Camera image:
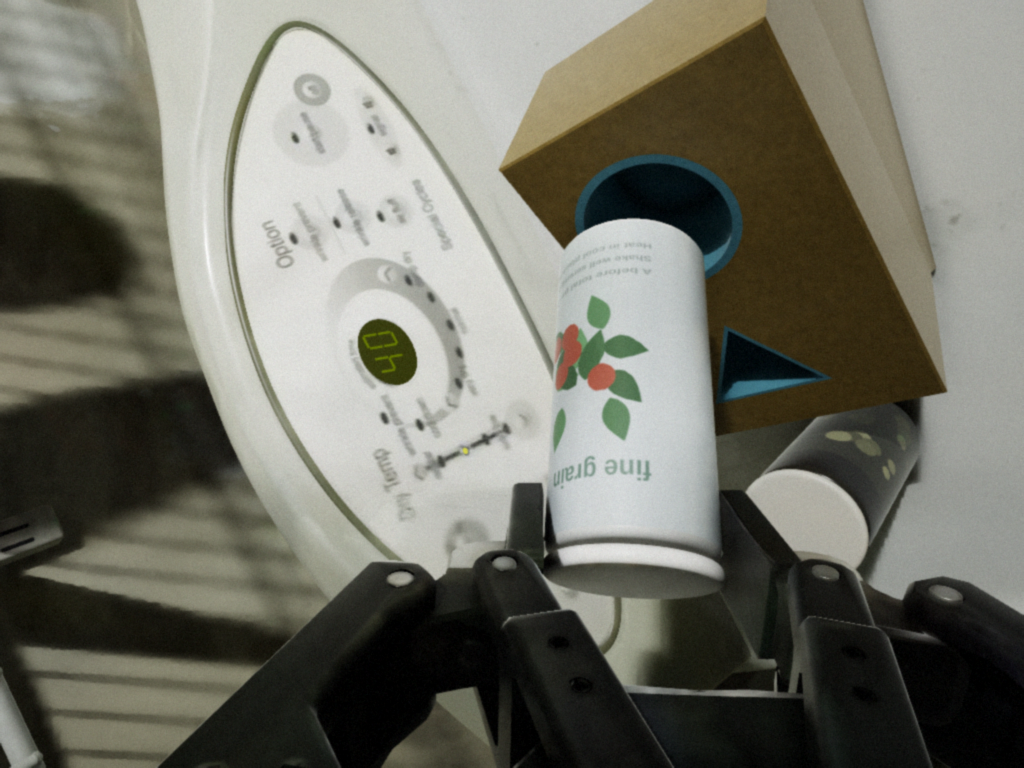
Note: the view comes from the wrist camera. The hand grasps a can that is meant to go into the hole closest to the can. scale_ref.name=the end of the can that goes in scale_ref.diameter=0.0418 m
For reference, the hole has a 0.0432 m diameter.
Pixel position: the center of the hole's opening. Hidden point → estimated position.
[655, 228]
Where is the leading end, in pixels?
[630, 262]
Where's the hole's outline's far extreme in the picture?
[642, 281]
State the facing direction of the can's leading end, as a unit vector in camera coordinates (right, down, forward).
[0.09, -0.89, 0.45]
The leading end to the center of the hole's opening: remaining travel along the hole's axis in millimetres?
12 mm
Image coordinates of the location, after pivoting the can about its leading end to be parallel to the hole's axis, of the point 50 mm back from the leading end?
[597, 395]
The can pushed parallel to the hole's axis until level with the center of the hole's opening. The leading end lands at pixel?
[636, 237]
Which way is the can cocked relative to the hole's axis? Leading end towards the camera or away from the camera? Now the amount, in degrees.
Towards, 11°
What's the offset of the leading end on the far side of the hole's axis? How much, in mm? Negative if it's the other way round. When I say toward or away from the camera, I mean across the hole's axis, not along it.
5
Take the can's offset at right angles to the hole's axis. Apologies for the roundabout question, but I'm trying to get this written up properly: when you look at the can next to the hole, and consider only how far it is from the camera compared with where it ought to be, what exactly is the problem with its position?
It's too far from the camera
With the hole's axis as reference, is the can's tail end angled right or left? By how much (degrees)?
Right, 10°
